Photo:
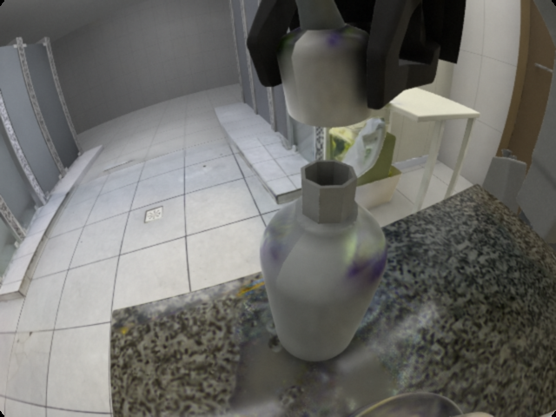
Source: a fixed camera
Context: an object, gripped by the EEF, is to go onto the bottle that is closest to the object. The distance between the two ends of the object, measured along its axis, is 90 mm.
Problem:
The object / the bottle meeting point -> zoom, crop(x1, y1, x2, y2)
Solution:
crop(180, 0, 490, 310)
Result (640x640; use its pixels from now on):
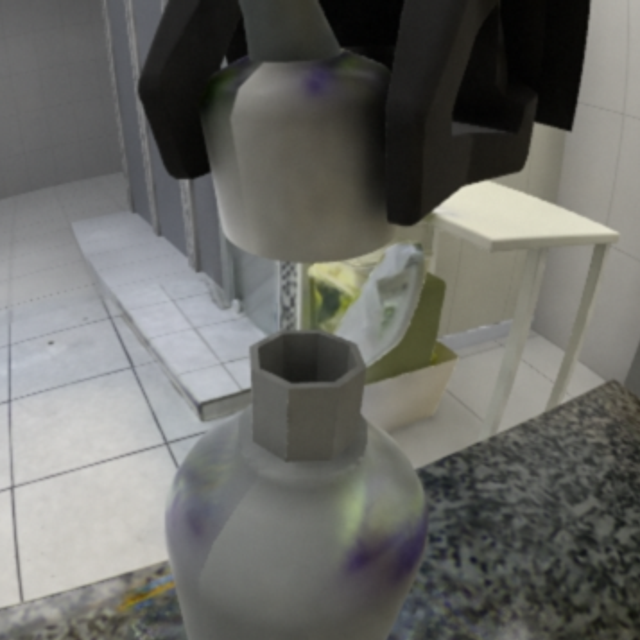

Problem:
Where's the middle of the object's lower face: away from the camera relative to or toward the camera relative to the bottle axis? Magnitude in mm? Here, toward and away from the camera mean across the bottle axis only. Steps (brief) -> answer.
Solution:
Bottom at (311, 214), bottle at (306, 356)
Gap along the axis ≈ 24.2 mm
Pushed straight on, it lands at (307, 361)
Its miss has a component of 5.7 px toward the camera
Scale that way ≈ 3.15 px/mm
Offset = 5.7 / 3.15 = 1.8 mm
Answer: 1.8 mm toward

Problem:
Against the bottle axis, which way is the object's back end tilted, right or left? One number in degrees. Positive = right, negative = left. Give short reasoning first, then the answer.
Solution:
Bottom at (311, 214)
20 mm back along its center line: (298, 75)
If it were straight, that would be at (308, 72)
The difference has a component of 8.9 px left
At about 8.14 px/mm, that's 8.9 / 8.14 = 1.1 mm
Its back end leans asin(1.1 / 20) = 3° that way, so its bottom points right
Answer: -3

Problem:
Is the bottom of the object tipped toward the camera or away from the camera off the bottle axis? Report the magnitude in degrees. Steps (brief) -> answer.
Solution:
If it were straight, the object would be seen about 76° from end-on
It's seen about 62° from end-on
Its back end leans 76 - 62 = 14° toward the camera, so its bottom points away from the camera
Answer: 14° away

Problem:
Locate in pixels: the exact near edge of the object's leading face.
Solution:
(312, 263)

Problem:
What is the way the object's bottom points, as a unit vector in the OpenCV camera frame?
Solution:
[0.18, 0.60, 0.78]
